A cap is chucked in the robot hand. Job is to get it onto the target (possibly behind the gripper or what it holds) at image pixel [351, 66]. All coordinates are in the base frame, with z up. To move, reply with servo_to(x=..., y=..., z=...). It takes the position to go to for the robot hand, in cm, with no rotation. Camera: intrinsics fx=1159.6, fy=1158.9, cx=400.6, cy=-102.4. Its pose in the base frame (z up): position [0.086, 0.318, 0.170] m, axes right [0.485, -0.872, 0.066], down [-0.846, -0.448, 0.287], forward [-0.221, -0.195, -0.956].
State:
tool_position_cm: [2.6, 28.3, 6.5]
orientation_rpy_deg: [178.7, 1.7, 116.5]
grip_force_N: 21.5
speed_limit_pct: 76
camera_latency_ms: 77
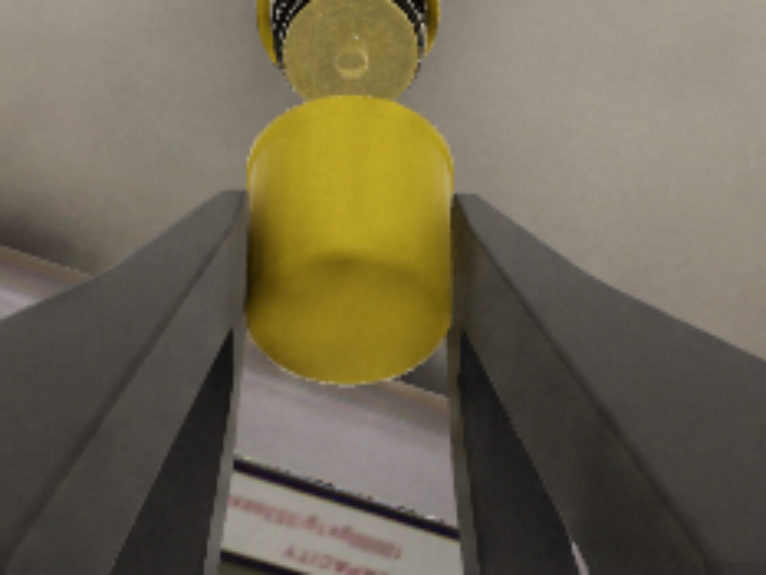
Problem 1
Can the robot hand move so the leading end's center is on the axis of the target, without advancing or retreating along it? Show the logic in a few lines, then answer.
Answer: Now at [2.6, 28.3, 6.5]
Move by [0.7, 0.3, 0.0]
x: 2.6 + 0.7 = 3.3
y: 28.3 + 0.3 = 28.6
z: 6.5 + 0.0 = 6.5
So: servo_to(x=3.3, y=28.6, z=6.5)
